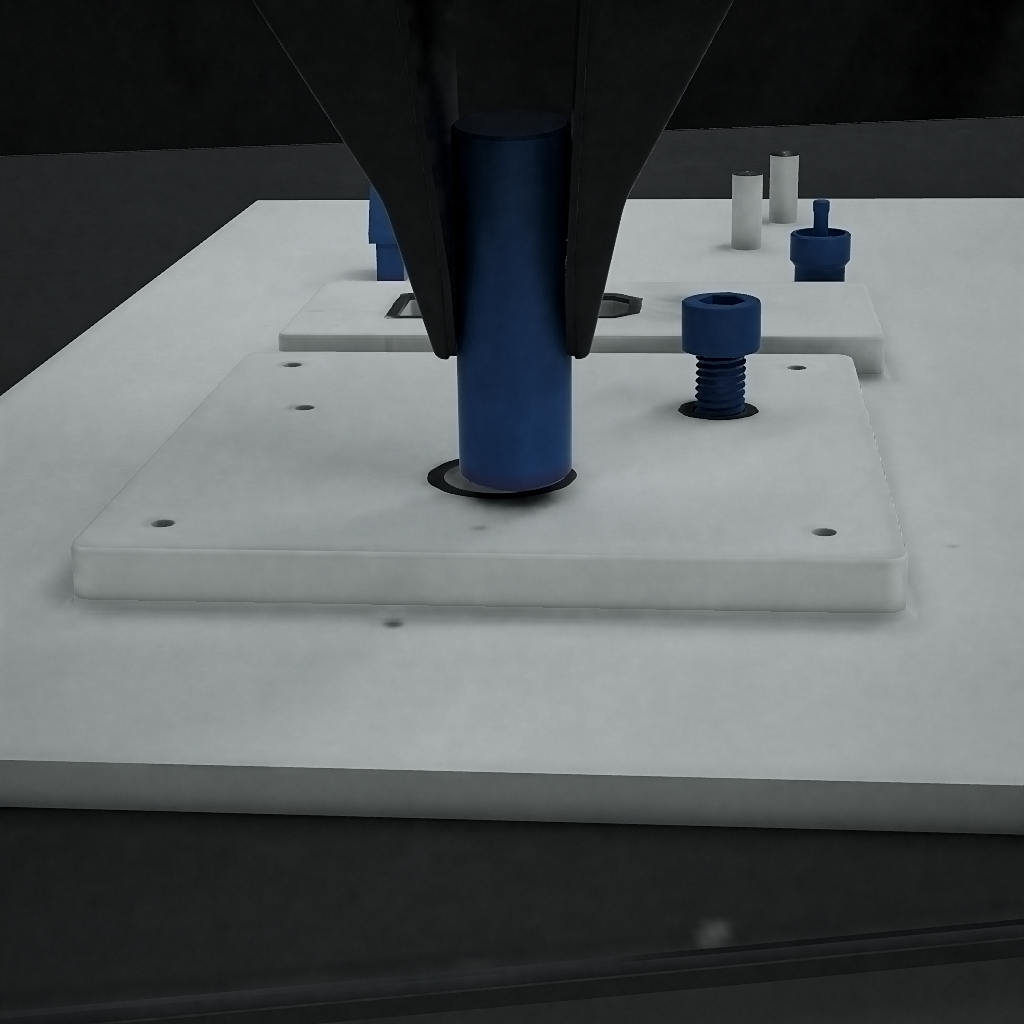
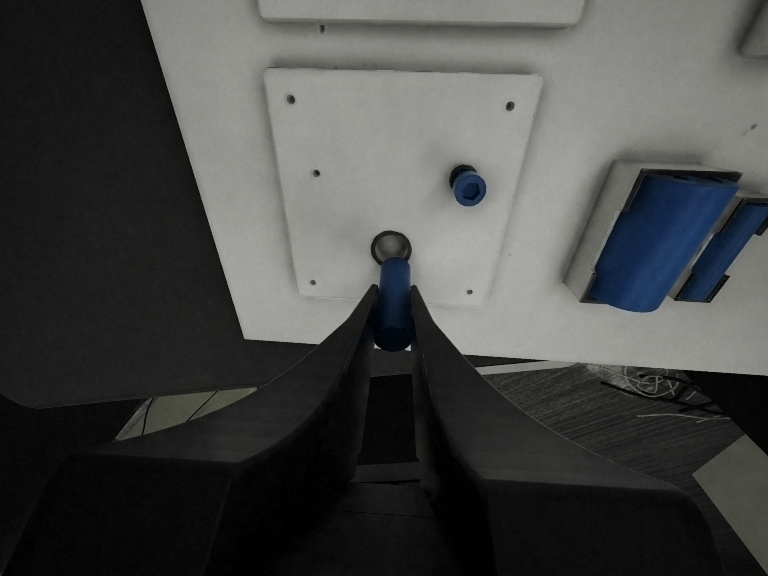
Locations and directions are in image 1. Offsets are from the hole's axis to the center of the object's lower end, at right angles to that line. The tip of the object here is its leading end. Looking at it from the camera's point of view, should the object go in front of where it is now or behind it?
behind
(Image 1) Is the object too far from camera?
No
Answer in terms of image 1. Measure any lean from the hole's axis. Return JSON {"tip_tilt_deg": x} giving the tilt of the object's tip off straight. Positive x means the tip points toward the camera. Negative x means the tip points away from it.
{"tip_tilt_deg": -6}
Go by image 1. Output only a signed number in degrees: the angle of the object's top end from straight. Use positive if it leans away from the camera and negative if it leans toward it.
-6
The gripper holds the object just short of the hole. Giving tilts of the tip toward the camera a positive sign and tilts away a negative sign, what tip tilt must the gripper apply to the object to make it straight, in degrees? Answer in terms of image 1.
+6°
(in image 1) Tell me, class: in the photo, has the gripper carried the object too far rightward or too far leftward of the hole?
It has carried it too far rightward.
